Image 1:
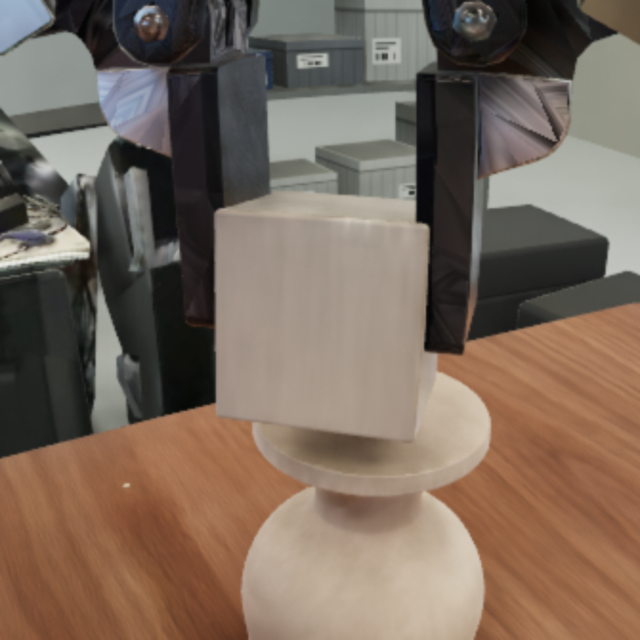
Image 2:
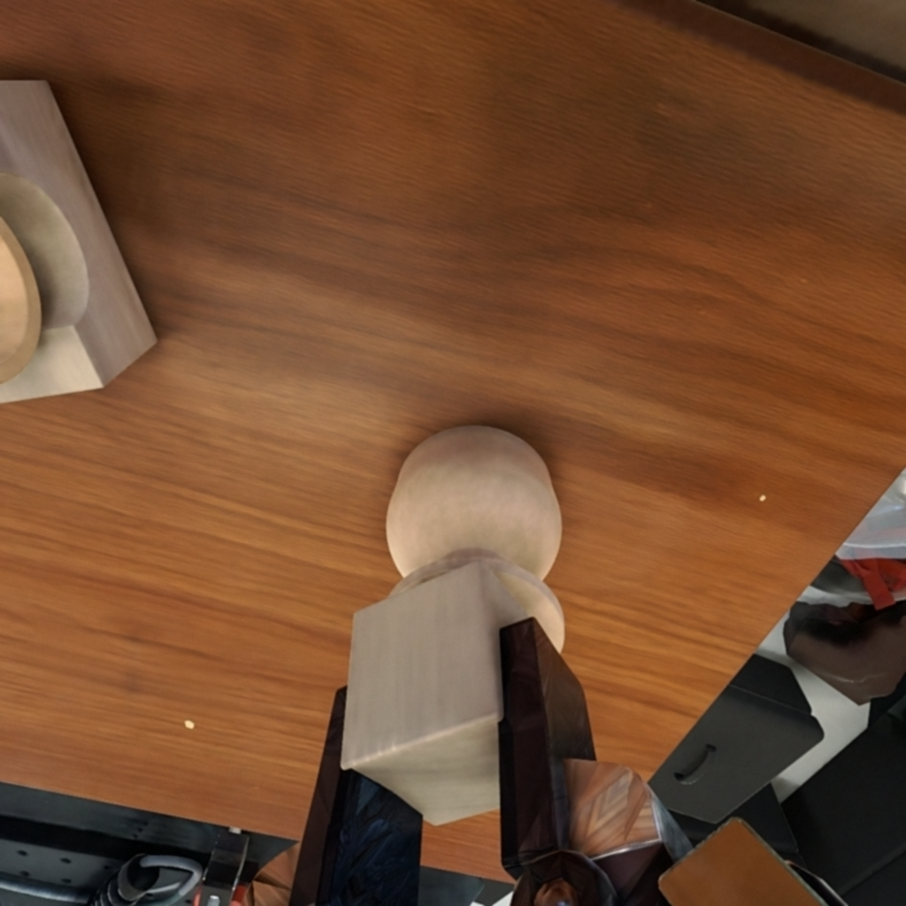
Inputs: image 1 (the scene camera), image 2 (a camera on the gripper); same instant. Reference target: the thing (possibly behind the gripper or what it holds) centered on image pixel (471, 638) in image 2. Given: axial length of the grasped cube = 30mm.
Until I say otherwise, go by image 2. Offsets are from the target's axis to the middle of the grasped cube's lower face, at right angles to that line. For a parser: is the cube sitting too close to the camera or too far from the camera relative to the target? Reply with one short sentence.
It is too close to the camera.

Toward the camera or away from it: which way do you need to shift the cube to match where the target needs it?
Away

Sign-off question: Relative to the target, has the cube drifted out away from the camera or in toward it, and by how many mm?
In toward the camera, 13.7 mm

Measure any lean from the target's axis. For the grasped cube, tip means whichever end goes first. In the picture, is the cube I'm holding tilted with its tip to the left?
Yes

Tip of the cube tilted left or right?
Left

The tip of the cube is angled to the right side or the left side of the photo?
It is angled to the left side.

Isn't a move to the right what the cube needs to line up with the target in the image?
Yes

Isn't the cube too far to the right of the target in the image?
No

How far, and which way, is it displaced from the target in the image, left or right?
4.0 mm left

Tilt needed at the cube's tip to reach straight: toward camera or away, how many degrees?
Away, 8°

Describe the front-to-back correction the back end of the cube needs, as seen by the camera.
Leaning toward the camera

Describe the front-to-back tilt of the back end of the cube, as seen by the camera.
Leaning away from the camera
